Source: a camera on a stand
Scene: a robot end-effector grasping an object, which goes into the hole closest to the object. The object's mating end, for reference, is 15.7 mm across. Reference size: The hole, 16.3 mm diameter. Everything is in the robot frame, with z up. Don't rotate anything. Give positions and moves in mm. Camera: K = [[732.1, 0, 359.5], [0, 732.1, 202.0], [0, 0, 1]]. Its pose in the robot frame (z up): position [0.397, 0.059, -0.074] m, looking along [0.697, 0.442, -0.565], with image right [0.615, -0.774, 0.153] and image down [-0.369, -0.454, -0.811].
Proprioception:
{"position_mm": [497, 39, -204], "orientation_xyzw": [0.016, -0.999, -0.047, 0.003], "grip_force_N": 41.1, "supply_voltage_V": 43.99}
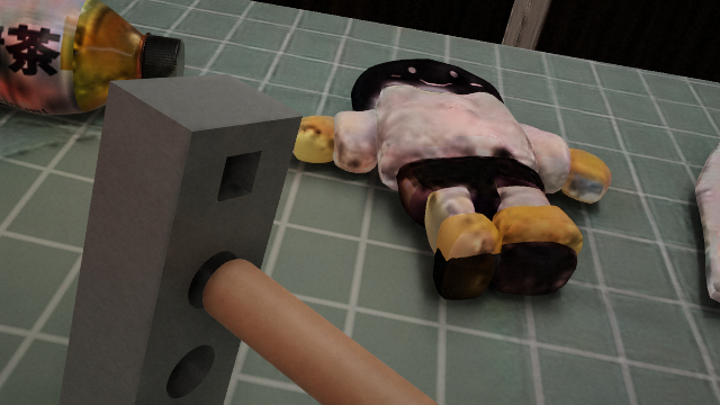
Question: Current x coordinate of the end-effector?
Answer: 497 mm
